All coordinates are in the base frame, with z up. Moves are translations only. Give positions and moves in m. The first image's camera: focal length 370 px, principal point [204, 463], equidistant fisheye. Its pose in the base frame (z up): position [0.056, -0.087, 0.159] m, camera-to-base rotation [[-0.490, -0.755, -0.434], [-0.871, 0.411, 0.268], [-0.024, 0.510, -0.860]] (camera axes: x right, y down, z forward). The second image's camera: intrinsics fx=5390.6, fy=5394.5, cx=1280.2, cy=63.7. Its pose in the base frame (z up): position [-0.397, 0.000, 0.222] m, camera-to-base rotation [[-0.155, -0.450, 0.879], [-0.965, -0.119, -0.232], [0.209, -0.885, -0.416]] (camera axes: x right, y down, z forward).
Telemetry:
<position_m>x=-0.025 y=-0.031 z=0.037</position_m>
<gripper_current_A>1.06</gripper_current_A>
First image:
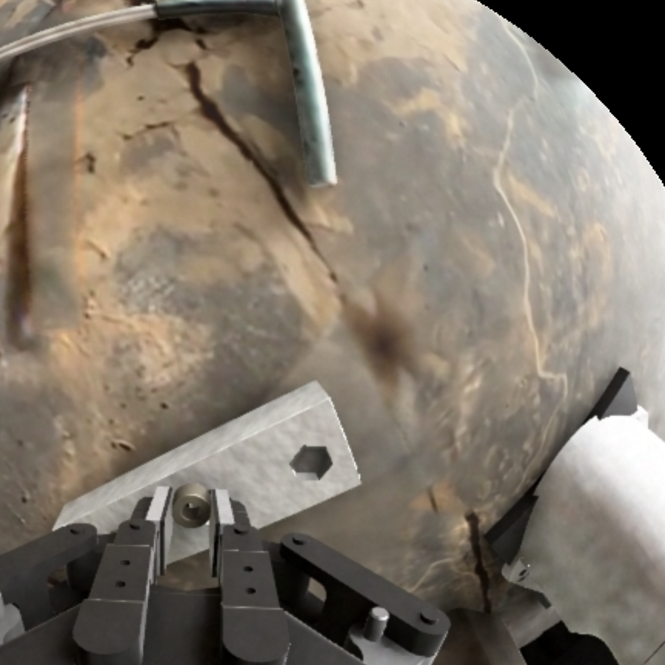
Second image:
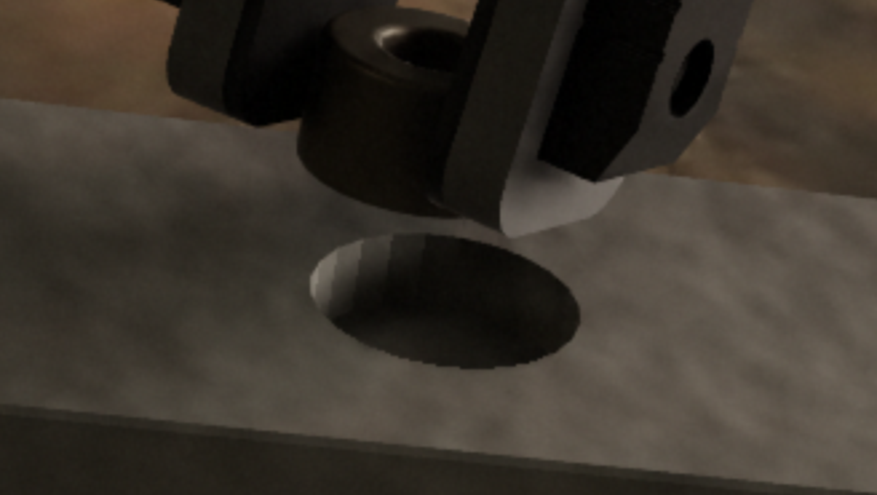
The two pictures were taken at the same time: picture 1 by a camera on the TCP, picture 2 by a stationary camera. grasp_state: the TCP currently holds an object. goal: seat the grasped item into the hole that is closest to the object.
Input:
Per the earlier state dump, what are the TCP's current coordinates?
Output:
x=-0.025 y=-0.031 z=0.037
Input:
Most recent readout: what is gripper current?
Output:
1.06 A
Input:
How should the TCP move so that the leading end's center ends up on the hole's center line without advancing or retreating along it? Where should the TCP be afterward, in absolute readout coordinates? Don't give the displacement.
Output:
x=-0.036 y=-0.035 z=0.037
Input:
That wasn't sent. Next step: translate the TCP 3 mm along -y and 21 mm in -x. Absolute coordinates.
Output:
x=-0.046 y=-0.034 z=0.037
